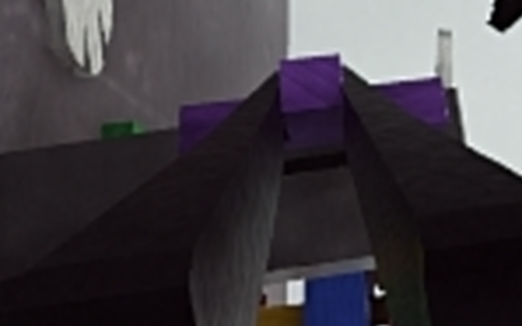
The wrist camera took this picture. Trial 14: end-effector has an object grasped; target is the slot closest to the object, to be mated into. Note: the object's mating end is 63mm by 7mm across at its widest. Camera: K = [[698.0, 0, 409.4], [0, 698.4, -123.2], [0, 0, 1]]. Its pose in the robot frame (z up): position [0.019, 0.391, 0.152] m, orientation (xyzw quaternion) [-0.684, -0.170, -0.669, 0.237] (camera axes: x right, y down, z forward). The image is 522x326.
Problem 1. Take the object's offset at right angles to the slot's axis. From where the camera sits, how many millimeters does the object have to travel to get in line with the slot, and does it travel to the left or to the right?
7.7 mm, to the left
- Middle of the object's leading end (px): x=321, y=157
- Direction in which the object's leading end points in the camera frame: [-0.08, 0.54, 0.83]
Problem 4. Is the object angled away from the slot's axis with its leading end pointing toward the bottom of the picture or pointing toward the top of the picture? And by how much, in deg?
0°
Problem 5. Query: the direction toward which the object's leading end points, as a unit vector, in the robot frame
[0.99, 0.01, -0.12]
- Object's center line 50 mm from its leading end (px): x=316, y=116
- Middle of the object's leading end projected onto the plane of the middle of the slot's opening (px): x=325, y=162
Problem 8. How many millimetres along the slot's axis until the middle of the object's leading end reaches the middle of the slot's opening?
Unclear at this size: roughly 4 to 31 mm. A closer look would help.
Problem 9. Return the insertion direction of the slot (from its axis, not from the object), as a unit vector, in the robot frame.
[1.00, 0.00, 0.00]
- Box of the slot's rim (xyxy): [203, 128, 402, 187]
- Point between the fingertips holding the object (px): x=310, y=78
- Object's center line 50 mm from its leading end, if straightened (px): x=292, y=115
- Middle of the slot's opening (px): x=302, y=157
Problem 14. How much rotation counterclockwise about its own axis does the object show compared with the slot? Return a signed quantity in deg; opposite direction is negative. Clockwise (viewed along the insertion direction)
0
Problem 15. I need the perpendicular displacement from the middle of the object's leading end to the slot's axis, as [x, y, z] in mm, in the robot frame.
[0.0, 2.2, -7.5]
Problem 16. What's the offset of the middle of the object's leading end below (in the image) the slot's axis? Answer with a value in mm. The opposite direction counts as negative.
1.5
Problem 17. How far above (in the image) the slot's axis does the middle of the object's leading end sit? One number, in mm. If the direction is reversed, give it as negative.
-1.5
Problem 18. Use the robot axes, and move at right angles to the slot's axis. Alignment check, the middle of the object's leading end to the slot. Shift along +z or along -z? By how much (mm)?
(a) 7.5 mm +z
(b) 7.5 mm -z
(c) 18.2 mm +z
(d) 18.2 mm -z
b
